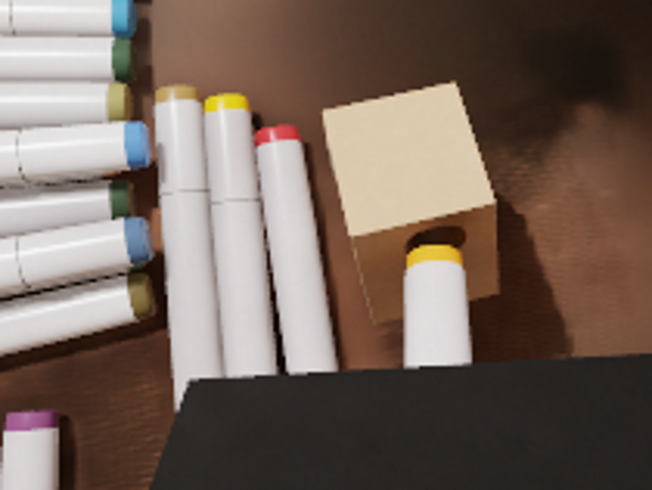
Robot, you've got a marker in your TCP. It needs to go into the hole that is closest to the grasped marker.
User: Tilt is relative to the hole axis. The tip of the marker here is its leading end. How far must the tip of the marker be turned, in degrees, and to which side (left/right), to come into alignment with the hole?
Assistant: 11 degrees, left
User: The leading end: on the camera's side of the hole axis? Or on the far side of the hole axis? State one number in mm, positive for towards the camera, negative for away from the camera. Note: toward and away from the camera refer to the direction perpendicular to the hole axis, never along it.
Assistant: 4
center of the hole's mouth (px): (435, 242)
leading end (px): (434, 256)
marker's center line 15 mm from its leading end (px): (436, 307)
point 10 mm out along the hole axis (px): (444, 273)
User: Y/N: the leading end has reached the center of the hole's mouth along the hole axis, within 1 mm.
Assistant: no
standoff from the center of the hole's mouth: 7 mm
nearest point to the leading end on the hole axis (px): (441, 262)
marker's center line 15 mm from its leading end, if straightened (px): (447, 305)
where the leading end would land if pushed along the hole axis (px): (428, 236)
